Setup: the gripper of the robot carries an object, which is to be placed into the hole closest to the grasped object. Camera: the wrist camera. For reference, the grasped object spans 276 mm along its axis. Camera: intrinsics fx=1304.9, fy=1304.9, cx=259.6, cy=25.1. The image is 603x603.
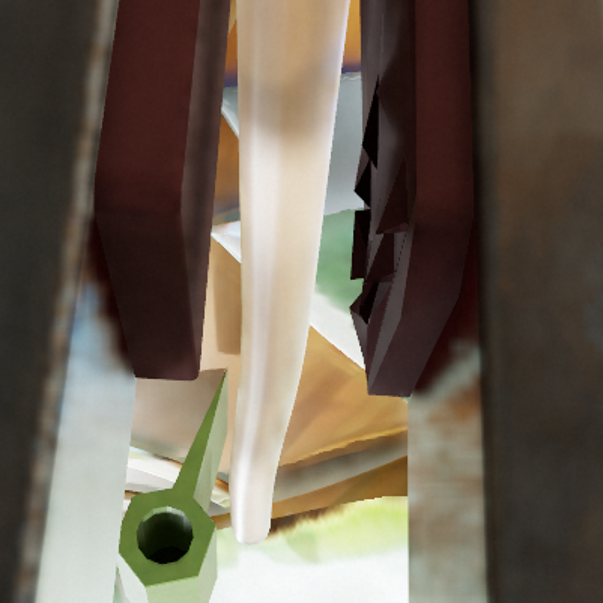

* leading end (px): (250, 525)
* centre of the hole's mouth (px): (164, 534)
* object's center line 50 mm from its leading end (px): (253, 479)
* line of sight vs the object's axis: 9.9°
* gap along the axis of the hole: 23 mm
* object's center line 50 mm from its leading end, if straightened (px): (254, 454)
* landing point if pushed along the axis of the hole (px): (249, 552)
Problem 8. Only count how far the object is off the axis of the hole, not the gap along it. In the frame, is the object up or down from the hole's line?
It's down from the line in the frame.
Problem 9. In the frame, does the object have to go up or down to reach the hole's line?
It has to go up in the frame.
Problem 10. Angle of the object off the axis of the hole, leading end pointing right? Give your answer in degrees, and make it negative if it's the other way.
+0.1
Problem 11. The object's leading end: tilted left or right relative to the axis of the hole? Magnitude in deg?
right, 0.1°
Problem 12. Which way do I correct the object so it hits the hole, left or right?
left
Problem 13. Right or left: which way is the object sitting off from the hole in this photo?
right
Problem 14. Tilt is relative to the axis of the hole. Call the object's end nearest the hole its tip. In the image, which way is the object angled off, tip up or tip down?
Tip up
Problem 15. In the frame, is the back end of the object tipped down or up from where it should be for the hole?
down
